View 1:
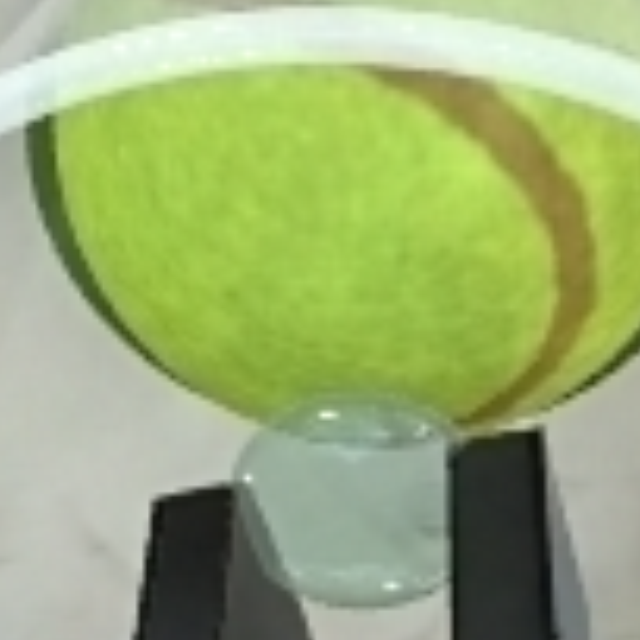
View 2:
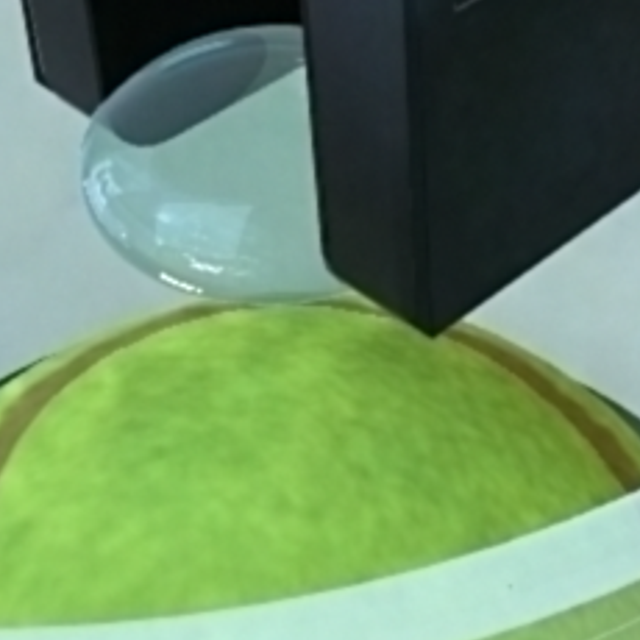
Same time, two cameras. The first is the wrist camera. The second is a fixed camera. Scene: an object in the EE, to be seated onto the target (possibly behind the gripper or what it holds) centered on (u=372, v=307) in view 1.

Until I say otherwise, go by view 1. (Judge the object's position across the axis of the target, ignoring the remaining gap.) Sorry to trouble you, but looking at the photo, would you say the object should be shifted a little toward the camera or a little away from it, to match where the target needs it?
toward

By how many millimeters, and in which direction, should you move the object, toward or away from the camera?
3.9 mm toward the camera

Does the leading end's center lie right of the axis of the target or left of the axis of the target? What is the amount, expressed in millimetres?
left, 0.1 mm

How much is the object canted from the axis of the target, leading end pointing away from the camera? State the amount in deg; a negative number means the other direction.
-1

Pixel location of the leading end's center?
x=361, y=478

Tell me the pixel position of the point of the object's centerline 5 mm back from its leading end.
x=359, y=521

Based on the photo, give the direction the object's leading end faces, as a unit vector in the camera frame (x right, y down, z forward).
[0.02, -0.65, 0.76]

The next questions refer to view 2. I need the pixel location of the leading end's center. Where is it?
x=280, y=202

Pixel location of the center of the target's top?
x=250, y=440

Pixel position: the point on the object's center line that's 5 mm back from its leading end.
x=272, y=133

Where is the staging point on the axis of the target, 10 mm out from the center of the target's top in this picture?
x=231, y=324

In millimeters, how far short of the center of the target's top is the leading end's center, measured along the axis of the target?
17.8 mm

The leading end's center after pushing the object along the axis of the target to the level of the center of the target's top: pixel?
x=310, y=417

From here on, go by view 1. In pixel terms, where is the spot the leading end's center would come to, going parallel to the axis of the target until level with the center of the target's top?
x=369, y=345
